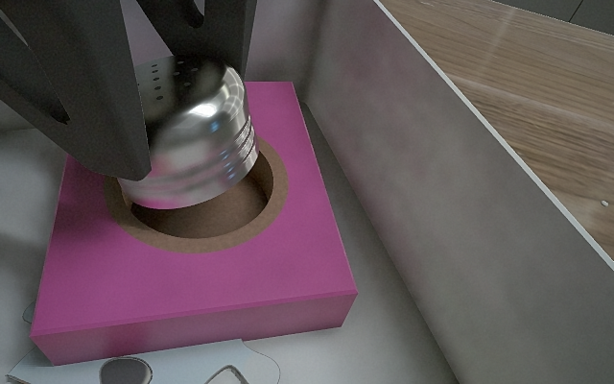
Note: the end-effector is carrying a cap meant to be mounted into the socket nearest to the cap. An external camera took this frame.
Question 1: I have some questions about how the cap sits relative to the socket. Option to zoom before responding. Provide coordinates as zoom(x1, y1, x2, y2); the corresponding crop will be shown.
zoom(20, 30, 370, 380)
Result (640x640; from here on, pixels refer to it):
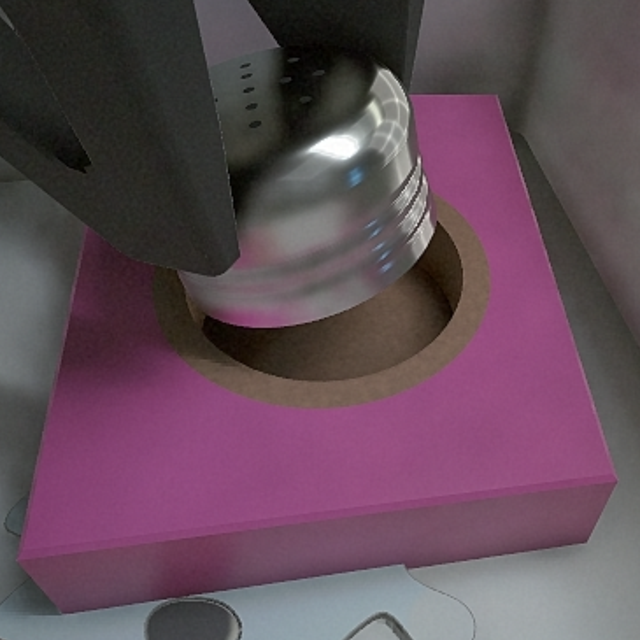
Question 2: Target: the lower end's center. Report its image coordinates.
[312, 237]
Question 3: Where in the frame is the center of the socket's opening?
[329, 270]
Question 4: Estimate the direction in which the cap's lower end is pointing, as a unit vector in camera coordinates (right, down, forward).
[0.15, 0.73, 0.67]
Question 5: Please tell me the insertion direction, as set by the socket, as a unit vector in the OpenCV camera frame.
[-0.15, 0.65, 0.75]
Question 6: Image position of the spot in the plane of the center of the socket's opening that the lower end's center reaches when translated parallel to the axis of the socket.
[315, 272]
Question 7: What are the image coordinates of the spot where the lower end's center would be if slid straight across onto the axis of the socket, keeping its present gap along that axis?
[327, 235]
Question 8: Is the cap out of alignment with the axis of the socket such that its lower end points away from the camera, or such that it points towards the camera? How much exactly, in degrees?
10° towards
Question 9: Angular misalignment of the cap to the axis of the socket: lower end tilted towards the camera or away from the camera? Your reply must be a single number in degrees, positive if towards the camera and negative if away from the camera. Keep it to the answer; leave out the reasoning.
+10
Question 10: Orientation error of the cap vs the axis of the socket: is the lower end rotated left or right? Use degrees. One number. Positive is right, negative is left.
+15
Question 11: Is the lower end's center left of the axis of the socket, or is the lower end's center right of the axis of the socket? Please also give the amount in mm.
1.9 mm left
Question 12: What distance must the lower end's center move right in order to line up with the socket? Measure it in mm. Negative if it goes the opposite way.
+1.9
